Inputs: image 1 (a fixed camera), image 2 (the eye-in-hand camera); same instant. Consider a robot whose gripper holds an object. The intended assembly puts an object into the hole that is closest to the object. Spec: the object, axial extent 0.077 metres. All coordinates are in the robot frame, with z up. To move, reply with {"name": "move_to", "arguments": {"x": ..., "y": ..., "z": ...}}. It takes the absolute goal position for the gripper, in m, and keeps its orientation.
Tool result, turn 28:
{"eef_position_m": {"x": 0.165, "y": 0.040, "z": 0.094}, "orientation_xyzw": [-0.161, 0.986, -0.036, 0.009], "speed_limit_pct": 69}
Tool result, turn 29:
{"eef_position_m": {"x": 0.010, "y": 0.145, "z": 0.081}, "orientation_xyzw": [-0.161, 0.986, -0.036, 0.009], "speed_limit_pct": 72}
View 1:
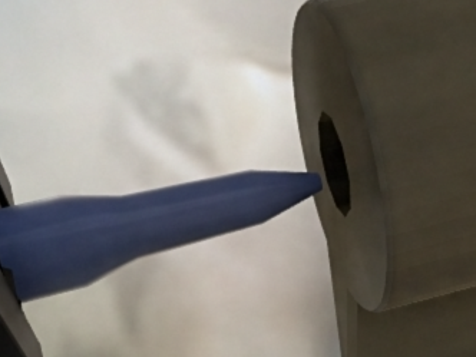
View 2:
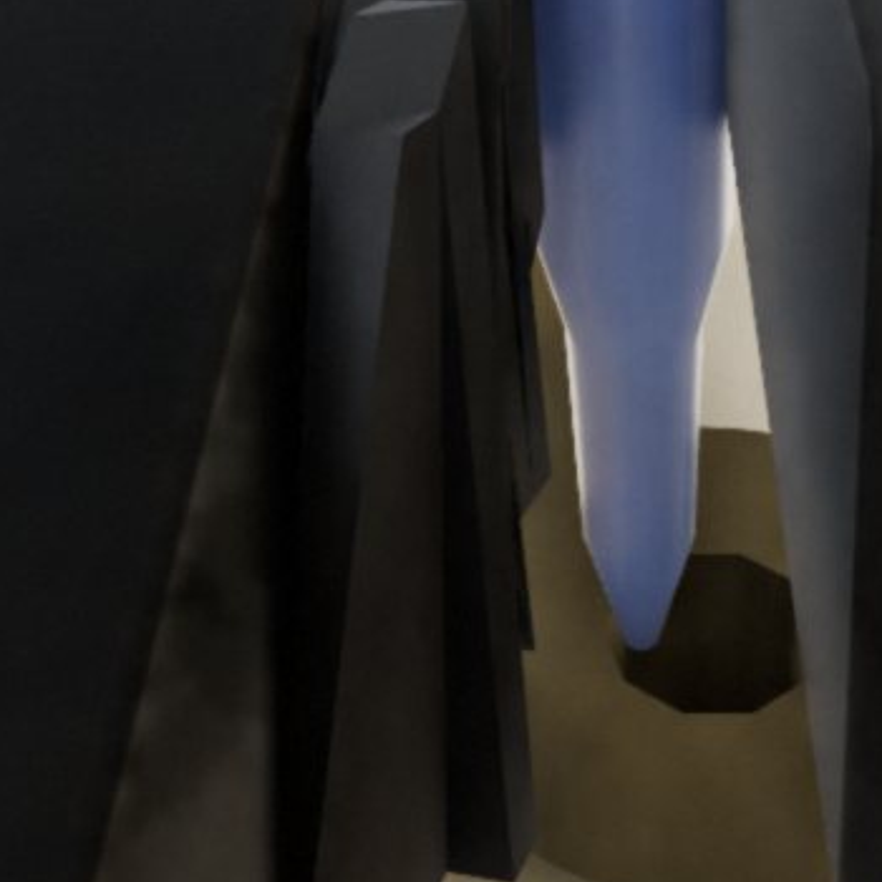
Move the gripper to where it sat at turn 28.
{"name": "move_to", "arguments": {"x": 0.165, "y": 0.040, "z": 0.094}}
